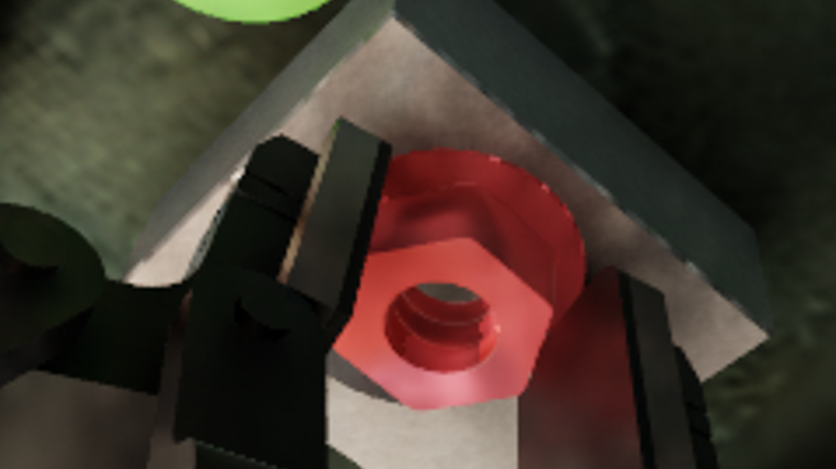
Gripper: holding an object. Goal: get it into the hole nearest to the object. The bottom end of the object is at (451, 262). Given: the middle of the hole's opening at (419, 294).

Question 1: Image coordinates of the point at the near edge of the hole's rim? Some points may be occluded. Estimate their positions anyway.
(440, 167)

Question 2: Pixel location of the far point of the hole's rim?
(401, 404)

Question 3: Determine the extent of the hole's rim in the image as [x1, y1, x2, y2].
[269, 165, 573, 407]

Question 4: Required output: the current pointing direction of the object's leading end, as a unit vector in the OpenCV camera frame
[0.09, -0.51, 0.86]

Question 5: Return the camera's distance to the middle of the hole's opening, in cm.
15.7 cm

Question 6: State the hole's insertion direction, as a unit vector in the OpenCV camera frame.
[0.09, -0.53, 0.84]

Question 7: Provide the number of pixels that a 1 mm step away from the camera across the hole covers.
6.1

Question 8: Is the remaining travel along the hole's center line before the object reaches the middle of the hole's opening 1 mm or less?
yes

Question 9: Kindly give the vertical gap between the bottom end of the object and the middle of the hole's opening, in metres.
0.0010 m

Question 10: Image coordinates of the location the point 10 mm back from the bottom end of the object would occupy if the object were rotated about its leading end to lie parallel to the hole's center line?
(443, 313)

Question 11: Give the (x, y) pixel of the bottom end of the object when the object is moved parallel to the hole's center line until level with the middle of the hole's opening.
(451, 257)

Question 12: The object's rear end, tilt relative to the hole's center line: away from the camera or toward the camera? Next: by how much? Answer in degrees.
toward, 2°

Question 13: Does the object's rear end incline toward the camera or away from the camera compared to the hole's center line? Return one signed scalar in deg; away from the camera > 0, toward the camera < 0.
-2

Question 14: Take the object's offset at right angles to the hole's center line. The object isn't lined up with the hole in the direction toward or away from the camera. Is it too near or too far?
Too near

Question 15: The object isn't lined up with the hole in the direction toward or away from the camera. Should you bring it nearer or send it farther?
Farther

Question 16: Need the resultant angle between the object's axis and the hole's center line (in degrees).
2°
